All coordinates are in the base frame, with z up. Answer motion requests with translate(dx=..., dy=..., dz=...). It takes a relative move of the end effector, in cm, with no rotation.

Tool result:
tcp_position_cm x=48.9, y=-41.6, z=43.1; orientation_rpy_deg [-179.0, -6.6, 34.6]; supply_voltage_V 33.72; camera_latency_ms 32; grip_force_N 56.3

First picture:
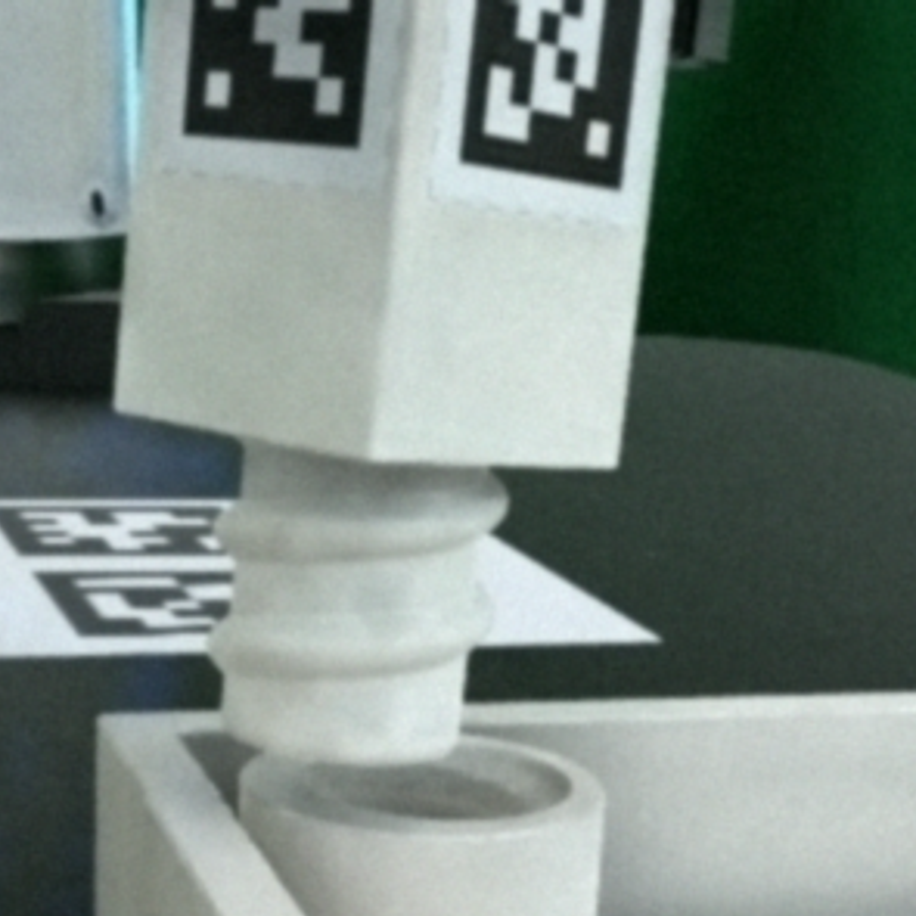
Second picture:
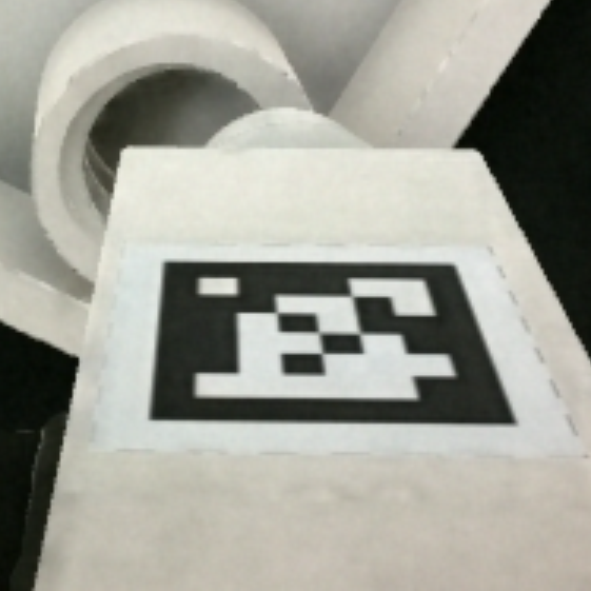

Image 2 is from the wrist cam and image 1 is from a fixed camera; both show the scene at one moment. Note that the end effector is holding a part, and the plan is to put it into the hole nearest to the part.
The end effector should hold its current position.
translate(dx=0.0, dy=0.0, dz=0.0)
